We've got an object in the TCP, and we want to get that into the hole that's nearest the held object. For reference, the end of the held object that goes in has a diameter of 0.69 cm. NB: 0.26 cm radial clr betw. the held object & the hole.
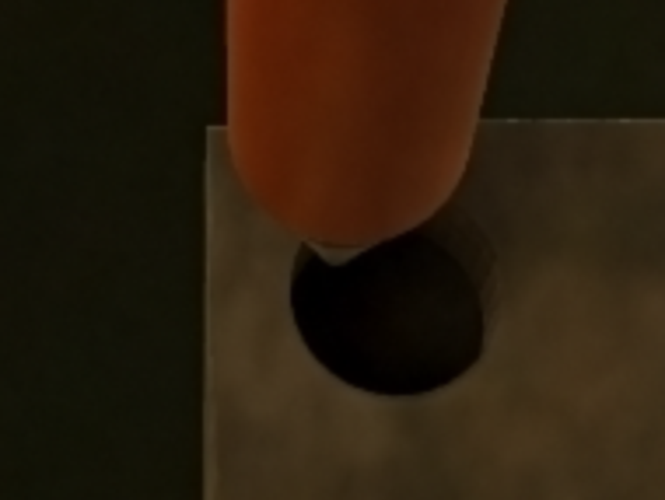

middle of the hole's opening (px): (396, 290)
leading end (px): (335, 252)
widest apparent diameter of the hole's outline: 214 px
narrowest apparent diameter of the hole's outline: 208 px
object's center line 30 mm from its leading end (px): (355, 81)
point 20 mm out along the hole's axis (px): (421, 221)
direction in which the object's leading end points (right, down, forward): [-0.07, 0.23, 0.97]
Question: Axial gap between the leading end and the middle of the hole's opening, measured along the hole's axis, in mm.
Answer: Unclear when looking along the axis: probably 0 to 14 mm. A look from the side would settle it.
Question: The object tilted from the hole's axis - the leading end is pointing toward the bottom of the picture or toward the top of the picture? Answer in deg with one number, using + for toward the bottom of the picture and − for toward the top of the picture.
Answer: 5
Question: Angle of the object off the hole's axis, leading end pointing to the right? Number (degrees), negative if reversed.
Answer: 1
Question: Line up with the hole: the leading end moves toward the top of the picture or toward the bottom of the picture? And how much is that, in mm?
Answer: down, 1.9 mm
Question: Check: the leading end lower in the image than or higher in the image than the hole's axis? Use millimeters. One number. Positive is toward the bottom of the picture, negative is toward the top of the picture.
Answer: -1.9
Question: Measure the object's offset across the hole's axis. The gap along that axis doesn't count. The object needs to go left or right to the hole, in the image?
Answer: Right
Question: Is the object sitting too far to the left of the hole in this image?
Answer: Yes
